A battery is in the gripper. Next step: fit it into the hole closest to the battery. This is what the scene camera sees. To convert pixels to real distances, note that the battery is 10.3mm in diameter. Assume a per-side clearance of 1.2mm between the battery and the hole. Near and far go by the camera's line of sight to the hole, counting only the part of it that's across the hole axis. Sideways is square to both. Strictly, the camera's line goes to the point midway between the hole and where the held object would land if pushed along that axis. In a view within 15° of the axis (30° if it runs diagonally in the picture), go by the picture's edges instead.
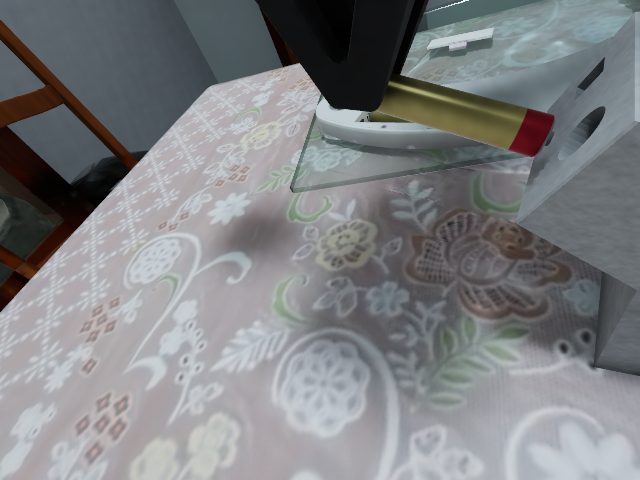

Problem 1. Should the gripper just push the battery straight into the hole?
No. Tilt the battery's rear end 11° up in the image and 4° closer to the camera, pivoting on its leading end. Shift the battery 4 mm up in the image and 5 mm closer to the camera. Then slide it straight in.
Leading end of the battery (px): (550, 139)
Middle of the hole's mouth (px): (580, 133)
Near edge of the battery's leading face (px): (553, 141)
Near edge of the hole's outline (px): (589, 137)
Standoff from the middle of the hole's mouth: 3 mm
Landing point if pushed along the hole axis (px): (562, 145)
